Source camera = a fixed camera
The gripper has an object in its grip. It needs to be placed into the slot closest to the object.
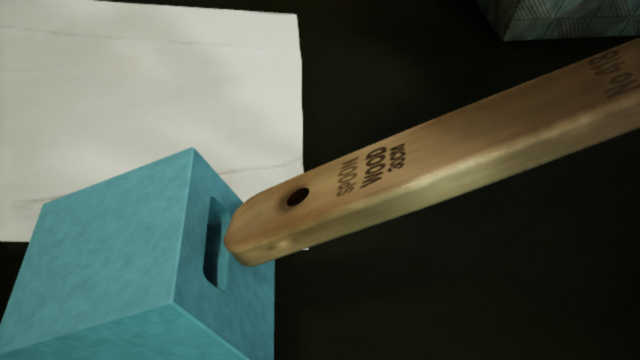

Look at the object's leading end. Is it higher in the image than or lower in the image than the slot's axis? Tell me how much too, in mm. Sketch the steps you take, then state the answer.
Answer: Leading end at (233, 237), slot at (218, 242)
Gap along the axis ≈ 4.2 mm
Pushed straight in, it lands at (218, 242)
Its miss has a component of 0.5 px toward the top of the picture
Scale that way ≈ 4.02 px/mm
Offset = 0.5 / 4.02 = 0.1 mm
=> 0.1 mm higher
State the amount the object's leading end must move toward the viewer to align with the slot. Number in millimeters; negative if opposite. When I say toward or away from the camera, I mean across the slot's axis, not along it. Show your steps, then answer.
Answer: Leading end at (233, 237), slot at (218, 242)
Gap along the axis ≈ 4.2 mm
Pushed straight in, it lands at (218, 242)
Its miss has a component of 0.9 px away from the viewer
Scale that way ≈ 1.91 px/mm
Offset = 0.9 / 1.91 = 0.5 mm
=> +0.5
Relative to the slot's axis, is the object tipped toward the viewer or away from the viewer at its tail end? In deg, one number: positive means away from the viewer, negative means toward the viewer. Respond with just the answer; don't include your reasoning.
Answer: -8
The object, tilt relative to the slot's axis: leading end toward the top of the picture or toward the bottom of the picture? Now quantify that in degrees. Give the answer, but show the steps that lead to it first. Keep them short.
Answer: Leading end at (233, 237)
50 mm back along its center line: (418, 164)
If it were straight, that would be at (427, 174)
The difference has a component of 12.4 px toward the top of the picture
At about 4.6 px/mm, that's 12.4 / 4.6 = 2.7 mm
Its tail end leans asin(2.7 / 50) = 3° that way, so its leading end points toward the bottom of the picture
=> 3° down
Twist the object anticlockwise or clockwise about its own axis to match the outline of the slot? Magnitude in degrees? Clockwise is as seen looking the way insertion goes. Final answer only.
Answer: 15° anticlockwise
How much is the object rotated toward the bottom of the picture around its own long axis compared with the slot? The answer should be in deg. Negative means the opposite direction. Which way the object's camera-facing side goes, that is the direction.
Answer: -15
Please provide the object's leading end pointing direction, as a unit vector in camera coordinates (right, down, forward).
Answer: [-0.85, 0.35, 0.40]
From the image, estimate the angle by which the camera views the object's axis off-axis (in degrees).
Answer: 56
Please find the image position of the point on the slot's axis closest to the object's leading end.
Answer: (232, 238)
